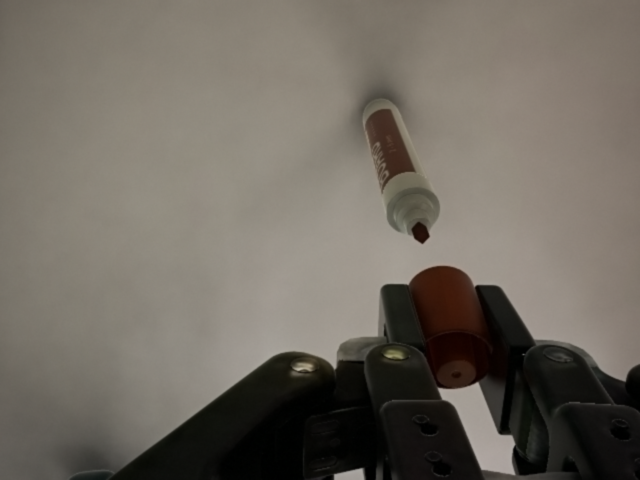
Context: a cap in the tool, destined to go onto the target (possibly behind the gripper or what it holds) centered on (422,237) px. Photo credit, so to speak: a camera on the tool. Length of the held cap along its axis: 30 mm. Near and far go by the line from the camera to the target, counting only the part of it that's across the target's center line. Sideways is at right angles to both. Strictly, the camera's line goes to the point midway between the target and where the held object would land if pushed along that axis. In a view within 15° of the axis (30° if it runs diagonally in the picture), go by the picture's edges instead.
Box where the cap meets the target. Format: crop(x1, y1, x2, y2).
crop(360, 190, 550, 380)
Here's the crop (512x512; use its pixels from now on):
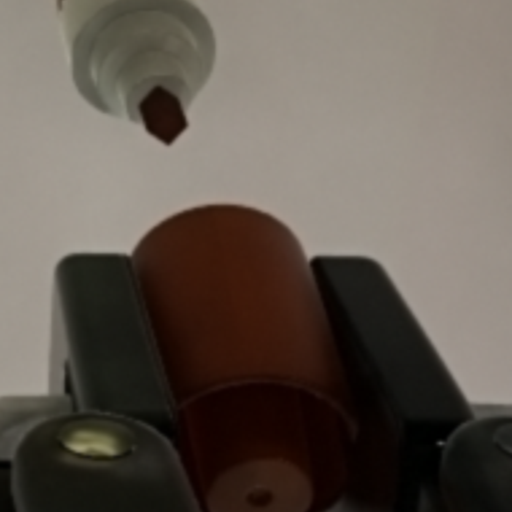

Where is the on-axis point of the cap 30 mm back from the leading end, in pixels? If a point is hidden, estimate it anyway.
(259, 494)

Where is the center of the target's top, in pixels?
(167, 128)

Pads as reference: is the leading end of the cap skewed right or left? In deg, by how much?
right, 1°

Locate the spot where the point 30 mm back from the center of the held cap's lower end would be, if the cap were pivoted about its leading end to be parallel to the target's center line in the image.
(285, 480)

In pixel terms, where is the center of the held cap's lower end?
(215, 275)

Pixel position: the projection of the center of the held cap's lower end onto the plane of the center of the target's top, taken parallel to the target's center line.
(169, 141)

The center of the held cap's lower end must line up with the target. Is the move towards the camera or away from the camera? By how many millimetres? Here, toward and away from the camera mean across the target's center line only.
towards, 1.6 mm

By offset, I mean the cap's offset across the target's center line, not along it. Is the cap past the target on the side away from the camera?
Yes

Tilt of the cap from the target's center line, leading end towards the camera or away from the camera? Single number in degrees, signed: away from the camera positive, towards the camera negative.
-2

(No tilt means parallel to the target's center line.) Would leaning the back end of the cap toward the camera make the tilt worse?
No

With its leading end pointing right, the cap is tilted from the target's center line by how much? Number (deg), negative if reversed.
5

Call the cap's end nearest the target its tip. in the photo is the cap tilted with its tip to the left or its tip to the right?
right

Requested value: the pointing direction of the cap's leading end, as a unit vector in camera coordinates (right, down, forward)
[0.03, -0.55, 0.83]

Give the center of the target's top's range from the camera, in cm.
19.3 cm

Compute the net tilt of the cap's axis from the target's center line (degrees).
5°
